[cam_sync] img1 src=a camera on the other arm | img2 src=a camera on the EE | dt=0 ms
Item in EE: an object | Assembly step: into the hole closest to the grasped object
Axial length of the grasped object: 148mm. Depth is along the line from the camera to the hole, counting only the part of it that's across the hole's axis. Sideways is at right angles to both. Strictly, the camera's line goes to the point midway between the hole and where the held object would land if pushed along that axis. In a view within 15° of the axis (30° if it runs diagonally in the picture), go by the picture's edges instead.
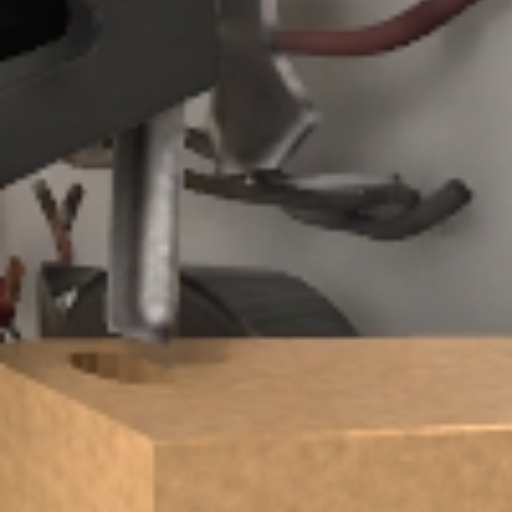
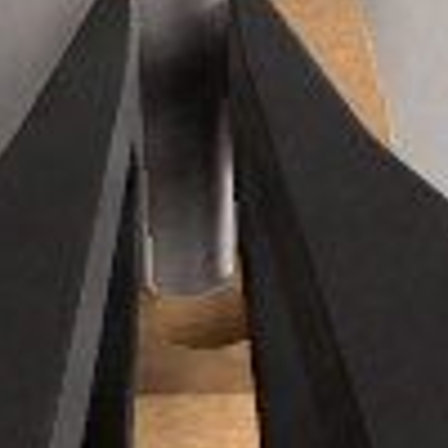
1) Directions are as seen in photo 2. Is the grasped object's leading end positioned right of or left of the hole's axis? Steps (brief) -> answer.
Leading end at (187, 287), hole at (205, 316)
Gap along the axis ≈ 2.3 mm
Pushed straight in, it lands at (187, 298)
Its miss has a component of 17.8 px left
Scale that way ≈ 8.04 px/mm
Offset = 17.8 / 8.04 = 2.2 mm
Answer: Left

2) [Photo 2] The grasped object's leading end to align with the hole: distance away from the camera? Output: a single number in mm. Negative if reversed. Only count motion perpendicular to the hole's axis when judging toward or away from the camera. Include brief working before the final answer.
Photo 2: leading end at (187, 287), hole at (205, 316)
Photo 1: leading end at (139, 344), hole at (123, 368)
Let g be the gap along the axis, d the offset away from photo 2's camera, and s the offset to the right in photo 2
s ≈ -2.2 mm
In photo 2 it looks 3.7 mm out along the axis: 0.56 g + 0.83 d + 0.01 s = 3.7
In photo 1 it looks 3.1 mm out along the axis: 0.97 g + 0.11 d - 0.22 s = 3.1
Solving: g = 2.4 mm, d = 2.9 mm
Answer: -2.9

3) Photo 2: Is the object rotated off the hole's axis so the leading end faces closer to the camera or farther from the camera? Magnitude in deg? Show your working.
If it were straight, the object would be seen about 36° from end-on
It's seen about 38° from end-on
Its rear end leans 38 - 36 = 2° farther from the camera, so its leading end points closer to the camera
Answer: Closer, 2 degrees

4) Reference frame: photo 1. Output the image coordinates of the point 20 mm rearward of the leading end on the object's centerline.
(147, 178)

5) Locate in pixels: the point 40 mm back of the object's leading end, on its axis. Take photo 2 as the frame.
(179, 44)

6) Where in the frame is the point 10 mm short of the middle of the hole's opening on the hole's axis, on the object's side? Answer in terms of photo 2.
(205, 270)

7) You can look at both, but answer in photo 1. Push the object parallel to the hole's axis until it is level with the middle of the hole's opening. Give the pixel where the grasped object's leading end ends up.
(139, 363)
